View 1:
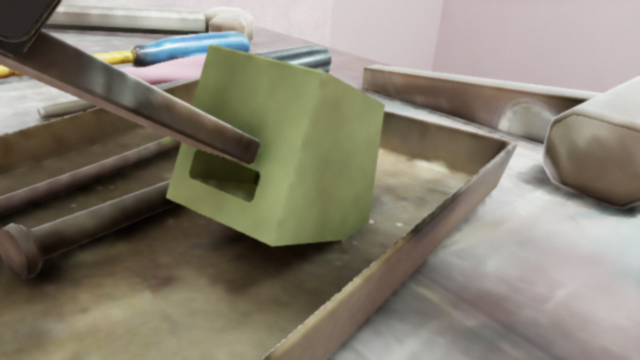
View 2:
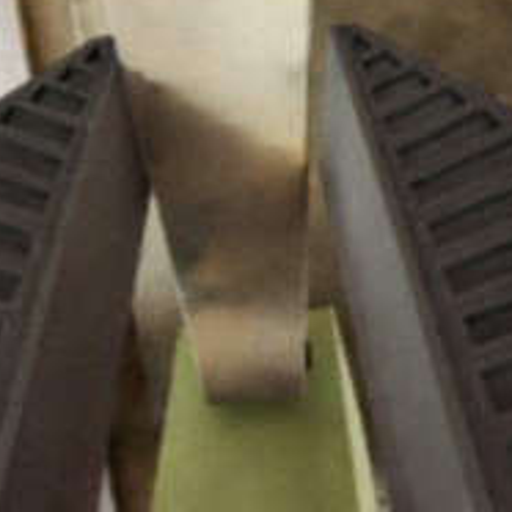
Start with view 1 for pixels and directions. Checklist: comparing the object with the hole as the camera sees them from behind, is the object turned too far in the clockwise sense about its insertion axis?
No
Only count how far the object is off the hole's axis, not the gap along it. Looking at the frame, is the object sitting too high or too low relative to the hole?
Too high
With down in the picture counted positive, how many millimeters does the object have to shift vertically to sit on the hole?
8 mm
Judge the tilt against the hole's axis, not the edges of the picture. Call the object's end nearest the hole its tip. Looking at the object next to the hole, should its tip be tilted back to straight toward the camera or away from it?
Its tip should be tilted back away from the camera.
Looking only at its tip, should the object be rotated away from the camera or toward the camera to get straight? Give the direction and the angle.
Away from the camera, 9°
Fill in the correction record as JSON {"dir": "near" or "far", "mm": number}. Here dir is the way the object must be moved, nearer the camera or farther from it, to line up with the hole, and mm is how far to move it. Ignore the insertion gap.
{"dir": "far", "mm": 2}
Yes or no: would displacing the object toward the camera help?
No
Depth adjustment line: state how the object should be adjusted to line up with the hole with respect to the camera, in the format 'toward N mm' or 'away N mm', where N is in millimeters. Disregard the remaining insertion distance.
away 2 mm
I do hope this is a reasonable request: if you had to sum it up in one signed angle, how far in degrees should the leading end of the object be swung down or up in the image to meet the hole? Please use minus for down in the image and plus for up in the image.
+11°
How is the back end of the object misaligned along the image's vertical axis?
Tilted up
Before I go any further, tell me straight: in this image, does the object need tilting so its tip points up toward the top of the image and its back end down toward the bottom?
Yes
